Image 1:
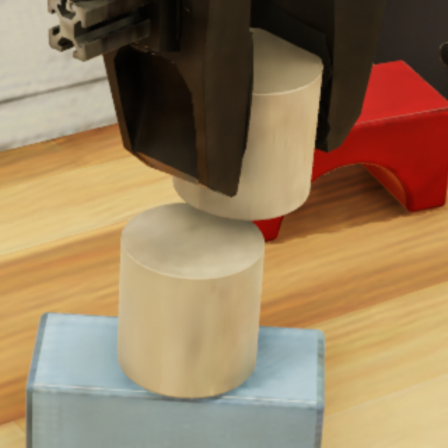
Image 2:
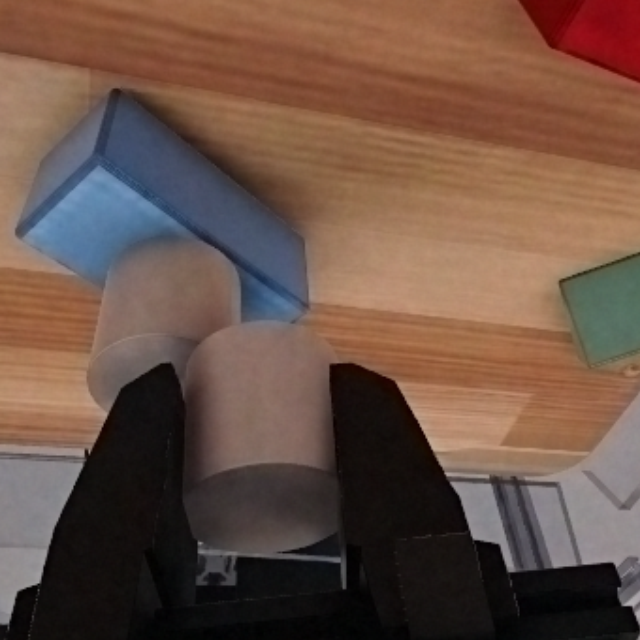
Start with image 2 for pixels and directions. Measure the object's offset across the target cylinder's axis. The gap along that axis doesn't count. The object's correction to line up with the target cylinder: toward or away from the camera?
Away

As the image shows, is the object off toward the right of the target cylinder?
Yes
